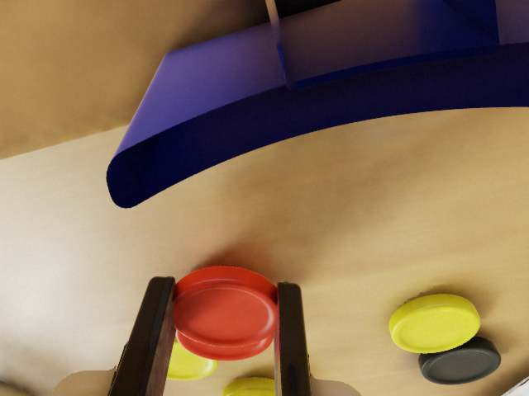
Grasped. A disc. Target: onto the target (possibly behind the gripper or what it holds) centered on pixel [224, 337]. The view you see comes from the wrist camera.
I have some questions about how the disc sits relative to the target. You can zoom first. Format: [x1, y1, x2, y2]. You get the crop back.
[70, 96, 370, 396]
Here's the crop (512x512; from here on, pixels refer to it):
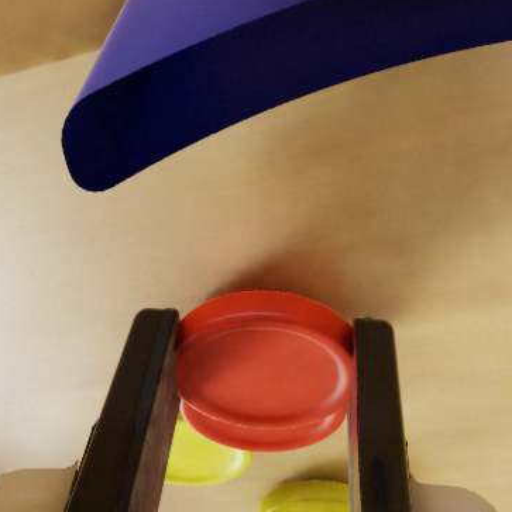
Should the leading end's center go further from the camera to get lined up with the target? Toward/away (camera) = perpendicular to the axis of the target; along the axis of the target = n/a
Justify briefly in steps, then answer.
Leading end at [266, 350], target at [263, 411]
Gap along the axis ≈ 0.3 mm
Pushed straight on, it lands at [267, 348]
Its miss has a component of 62.7 px nearer to the camera
Scale that way ≈ 3.23 px/mm
Offset = 62.7 / 3.23 = 19.4 mm
=> yes
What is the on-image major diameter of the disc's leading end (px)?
190 px
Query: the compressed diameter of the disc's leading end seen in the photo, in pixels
114 px
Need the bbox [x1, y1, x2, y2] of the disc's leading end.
[171, 287, 361, 402]
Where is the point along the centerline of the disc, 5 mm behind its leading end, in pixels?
[264, 375]
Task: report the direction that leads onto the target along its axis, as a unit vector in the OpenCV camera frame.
[0.00, -0.64, 0.77]
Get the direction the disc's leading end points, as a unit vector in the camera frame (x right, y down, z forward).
[0.00, -0.64, 0.77]
